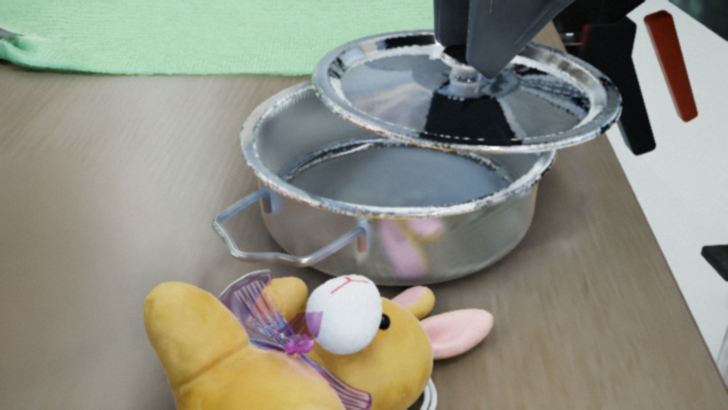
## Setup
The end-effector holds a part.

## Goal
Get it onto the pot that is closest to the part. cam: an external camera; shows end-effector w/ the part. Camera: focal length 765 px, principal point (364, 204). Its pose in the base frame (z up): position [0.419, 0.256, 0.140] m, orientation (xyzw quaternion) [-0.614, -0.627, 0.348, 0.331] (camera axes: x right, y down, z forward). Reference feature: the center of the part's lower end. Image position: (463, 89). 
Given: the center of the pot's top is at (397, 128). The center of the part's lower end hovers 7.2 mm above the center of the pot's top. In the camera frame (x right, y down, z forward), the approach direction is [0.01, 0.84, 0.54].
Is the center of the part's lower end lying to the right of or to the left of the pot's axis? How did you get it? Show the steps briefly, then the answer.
Leading end at (463, 89), pot at (397, 128)
Gap along the axis ≈ 7.2 mm
Pushed straight on, it lands at (462, 109)
Its miss has a component of 64.2 px right
Scale that way ≈ 3.12 px/mm
Offset = 64.2 / 3.12 = 20.6 mm
So: Right
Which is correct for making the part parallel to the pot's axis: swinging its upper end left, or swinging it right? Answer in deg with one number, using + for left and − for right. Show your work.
Leading end at (463, 89)
10 mm back along its center line: (467, 59)
If it were straight, that would be at (465, 60)
The difference has a component of 1.7 px right
At about 3.18 px/mm, that's 1.7 / 3.18 = 0.5 mm
Its upper end leans asin(0.5 / 10) = 3° that way, so its leading end points left
So: 3
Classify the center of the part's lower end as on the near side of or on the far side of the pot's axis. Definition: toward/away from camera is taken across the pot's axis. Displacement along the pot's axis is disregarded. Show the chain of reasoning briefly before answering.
Leading end at (463, 89), pot at (397, 128)
Gap along the axis ≈ 7.2 mm
Pushed straight on, it lands at (462, 109)
Its miss has a component of 20.6 px to the far side
Scale that way ≈ 1.38 px/mm
Offset = 20.6 / 1.38 = 14.9 mm
So: Far side
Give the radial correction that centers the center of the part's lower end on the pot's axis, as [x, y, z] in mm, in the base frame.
[13.6, -21.5, 0.0]
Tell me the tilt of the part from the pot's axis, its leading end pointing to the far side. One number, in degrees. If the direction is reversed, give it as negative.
-2
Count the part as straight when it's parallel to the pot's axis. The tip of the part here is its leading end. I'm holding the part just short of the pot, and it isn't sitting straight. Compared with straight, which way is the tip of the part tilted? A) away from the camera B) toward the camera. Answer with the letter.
B
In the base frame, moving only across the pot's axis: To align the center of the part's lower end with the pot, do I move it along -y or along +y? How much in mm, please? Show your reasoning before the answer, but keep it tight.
Move right ≈ -20.6 mm, along [0.06, 1.00, 0.00]
Move to the far side ≈ -15.0 mm, along [-1.00, 0.06, 0.00]
y: -20.6 × 1.0 + -15.0 × 0.06 = -21.5 mm
So: 21.5 mm -y
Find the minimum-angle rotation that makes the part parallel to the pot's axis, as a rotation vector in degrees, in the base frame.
[3, 1, 0]
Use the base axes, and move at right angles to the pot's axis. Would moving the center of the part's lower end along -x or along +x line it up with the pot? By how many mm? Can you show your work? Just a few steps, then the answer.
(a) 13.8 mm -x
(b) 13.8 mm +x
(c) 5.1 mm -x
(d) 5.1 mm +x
Move right ≈ -20.6 mm, along [0.06, 1.00, 0.00]
Move to the far side ≈ -15.0 mm, along [-1.00, 0.06, 0.00]
x: -20.6 × 0.06 + -15.0 × -1.0 = 13.8 mm
So: b
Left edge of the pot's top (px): (241, 123)
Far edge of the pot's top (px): (404, 66)
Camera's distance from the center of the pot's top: 24.2 cm
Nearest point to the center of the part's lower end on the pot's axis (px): (397, 107)
